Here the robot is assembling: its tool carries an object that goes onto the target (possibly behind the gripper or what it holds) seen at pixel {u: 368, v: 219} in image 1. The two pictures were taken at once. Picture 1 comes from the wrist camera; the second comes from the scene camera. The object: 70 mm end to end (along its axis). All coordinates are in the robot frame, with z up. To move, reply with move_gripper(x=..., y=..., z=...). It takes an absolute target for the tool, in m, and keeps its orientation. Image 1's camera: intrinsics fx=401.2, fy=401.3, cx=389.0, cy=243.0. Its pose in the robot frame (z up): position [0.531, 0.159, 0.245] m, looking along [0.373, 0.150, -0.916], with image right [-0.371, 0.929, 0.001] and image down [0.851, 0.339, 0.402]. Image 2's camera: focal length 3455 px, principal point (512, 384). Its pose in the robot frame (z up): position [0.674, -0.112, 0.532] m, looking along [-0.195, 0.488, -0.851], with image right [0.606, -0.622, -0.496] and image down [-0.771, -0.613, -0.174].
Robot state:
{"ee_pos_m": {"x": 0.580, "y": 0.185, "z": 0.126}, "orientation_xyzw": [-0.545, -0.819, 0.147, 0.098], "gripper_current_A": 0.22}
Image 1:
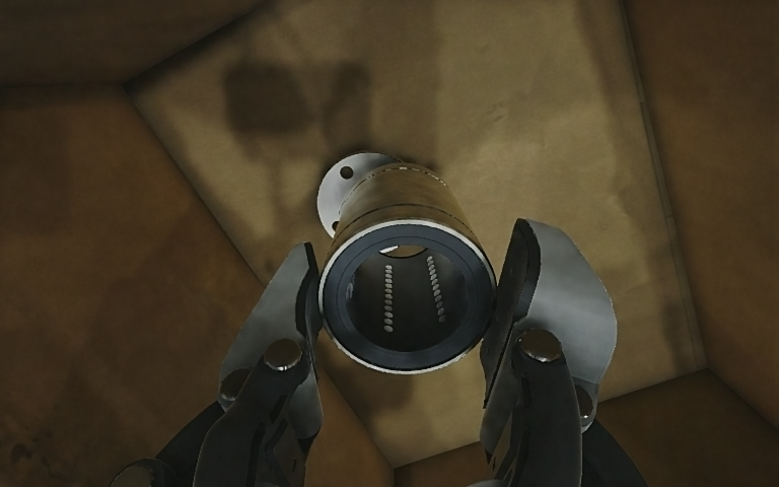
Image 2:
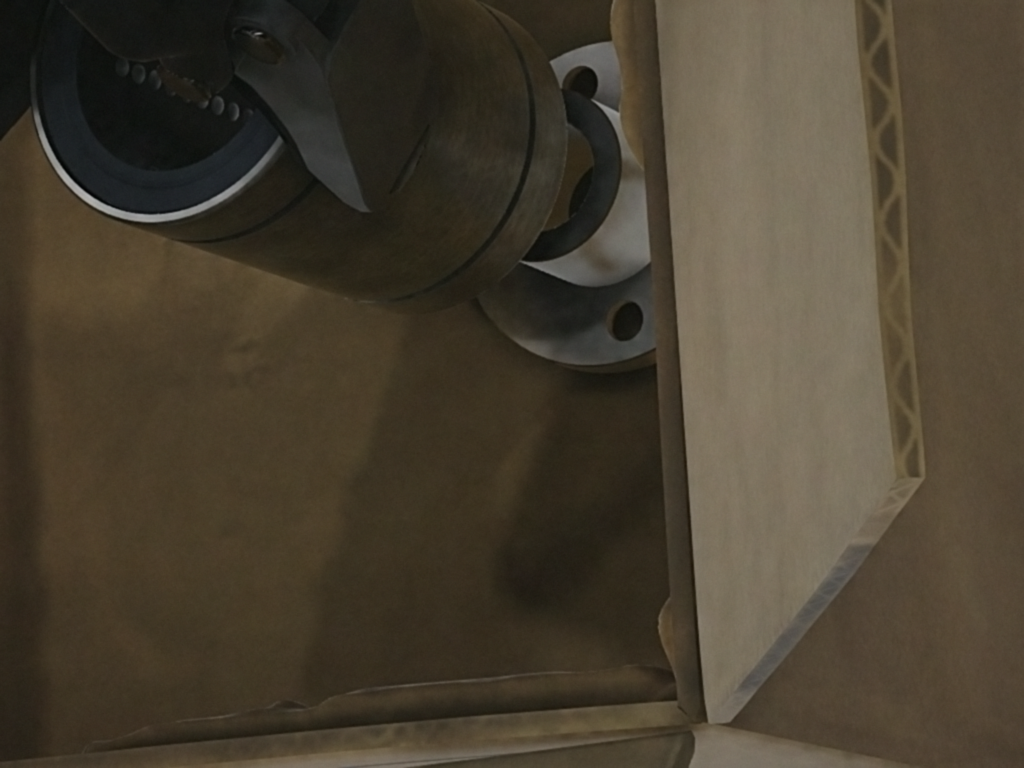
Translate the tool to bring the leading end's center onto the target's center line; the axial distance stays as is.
move_gripper(x=0.589, y=0.173, z=0.126)
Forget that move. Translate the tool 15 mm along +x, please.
move_gripper(x=0.595, y=0.185, z=0.126)
